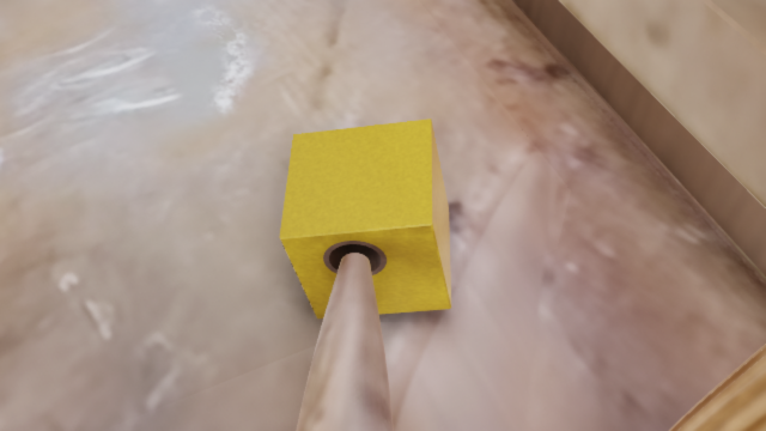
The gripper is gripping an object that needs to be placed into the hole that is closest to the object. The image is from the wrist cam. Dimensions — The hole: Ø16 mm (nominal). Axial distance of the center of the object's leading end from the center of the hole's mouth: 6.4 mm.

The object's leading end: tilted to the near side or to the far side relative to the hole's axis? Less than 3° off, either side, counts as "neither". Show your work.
Leading end at (355, 258)
50 mm back along its center line: (346, 402)
If it were straight, that would be at (345, 417)
The difference has a component of 13.1 px to the near side
At about 1.76 px/mm, that's 13.1 / 1.76 = 7.4 mm
Its back end leans asin(7.4 / 50) = 9° that way, so its leading end points to the far side
Answer: Far side

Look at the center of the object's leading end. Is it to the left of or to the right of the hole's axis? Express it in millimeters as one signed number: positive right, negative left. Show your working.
Leading end at (355, 258), hole at (355, 259)
Gap along the axis ≈ 6.4 mm
Pushed straight in, it lands at (356, 240)
Its miss has a component of 0.4 px right
Scale that way ≈ 3.31 px/mm
Offset = 0.4 / 3.31 = 0.1 mm
Answer: 0.1

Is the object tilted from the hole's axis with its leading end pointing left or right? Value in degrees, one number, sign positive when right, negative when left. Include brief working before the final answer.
Leading end at (355, 258)
50 mm back along its center line: (346, 402)
If it were straight, that would be at (345, 417)
The difference has a component of 0.0 px left
At about 3.98 px/mm, that's 0.0 / 3.98 = 0.0 mm
Its back end leans asin(0.0 / 50) = 0° that way
Answer: 0

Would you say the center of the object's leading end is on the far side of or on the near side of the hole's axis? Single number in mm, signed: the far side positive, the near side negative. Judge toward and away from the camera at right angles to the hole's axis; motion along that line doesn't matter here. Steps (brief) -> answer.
Leading end at (355, 258), hole at (355, 259)
Gap along the axis ≈ 6.4 mm
Pushed straight in, it lands at (356, 240)
Its miss has a component of 19.1 px to the near side
Scale that way ≈ 1.96 px/mm
Offset = 19.1 / 1.96 = 9.7 mm
Answer: -9.7
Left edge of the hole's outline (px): (328, 258)
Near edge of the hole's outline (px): (356, 244)
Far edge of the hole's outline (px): (354, 274)
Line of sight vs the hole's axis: 54°
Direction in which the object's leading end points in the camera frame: [0.02, -0.68, 0.74]
